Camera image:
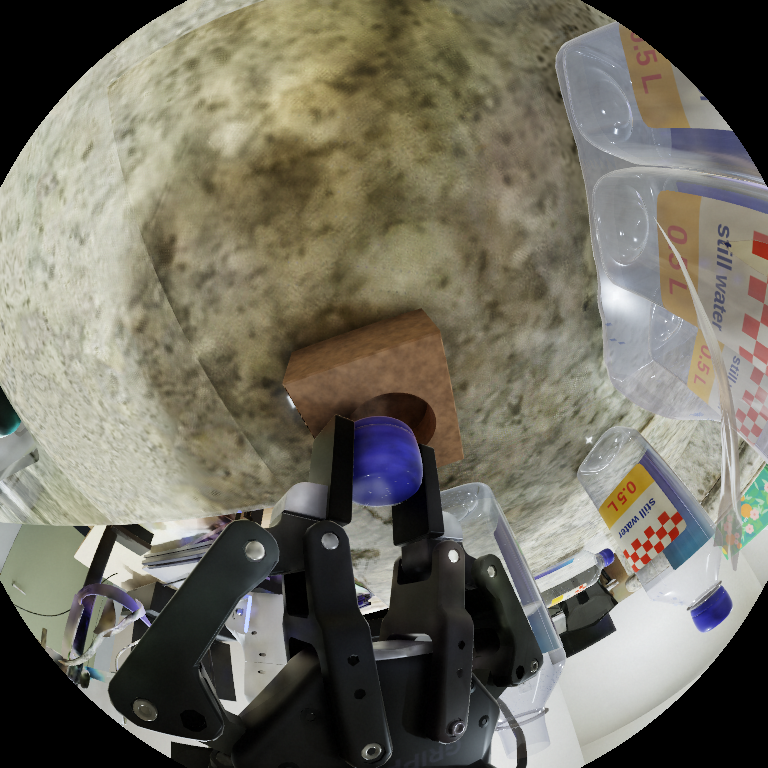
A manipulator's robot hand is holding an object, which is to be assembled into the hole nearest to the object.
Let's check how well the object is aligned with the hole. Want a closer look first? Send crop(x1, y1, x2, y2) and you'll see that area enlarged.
crop(250, 330, 500, 580)
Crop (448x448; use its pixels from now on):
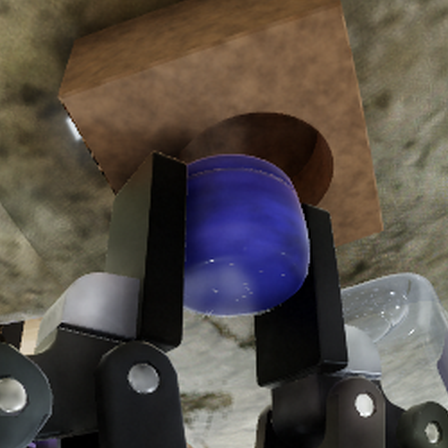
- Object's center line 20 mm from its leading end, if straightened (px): [238, 266]
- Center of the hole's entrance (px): [254, 179]
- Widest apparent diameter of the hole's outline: 163 px
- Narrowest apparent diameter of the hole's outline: 121 px
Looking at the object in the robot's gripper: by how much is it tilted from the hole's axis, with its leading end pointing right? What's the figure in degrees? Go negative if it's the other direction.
4
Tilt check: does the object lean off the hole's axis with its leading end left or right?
Right
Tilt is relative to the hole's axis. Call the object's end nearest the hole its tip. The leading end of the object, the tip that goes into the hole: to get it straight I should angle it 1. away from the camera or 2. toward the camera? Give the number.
1
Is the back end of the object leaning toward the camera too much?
No
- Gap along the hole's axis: 4.3 mm
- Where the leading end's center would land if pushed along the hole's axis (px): [224, 183]
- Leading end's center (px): [226, 196]
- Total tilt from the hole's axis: 9°
